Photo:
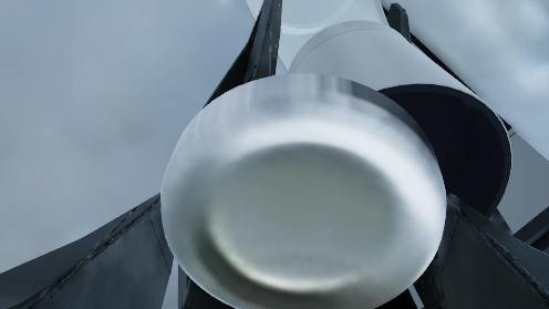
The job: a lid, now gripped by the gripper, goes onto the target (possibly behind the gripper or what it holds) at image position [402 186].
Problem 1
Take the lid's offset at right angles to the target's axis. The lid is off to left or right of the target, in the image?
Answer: Left
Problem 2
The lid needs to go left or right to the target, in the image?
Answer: Right
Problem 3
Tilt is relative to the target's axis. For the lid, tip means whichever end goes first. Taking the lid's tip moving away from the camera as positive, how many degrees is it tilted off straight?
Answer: 3°
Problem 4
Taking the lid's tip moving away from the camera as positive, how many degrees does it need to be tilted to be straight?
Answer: -3°
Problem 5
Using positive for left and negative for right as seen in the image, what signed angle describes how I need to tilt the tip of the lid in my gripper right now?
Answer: 10°
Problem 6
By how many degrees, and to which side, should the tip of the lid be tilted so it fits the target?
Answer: 10° to the left
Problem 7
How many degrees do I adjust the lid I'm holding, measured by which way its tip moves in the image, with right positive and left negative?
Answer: -10°
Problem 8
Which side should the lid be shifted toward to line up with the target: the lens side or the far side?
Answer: the far side
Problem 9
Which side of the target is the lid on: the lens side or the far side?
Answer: the lens side
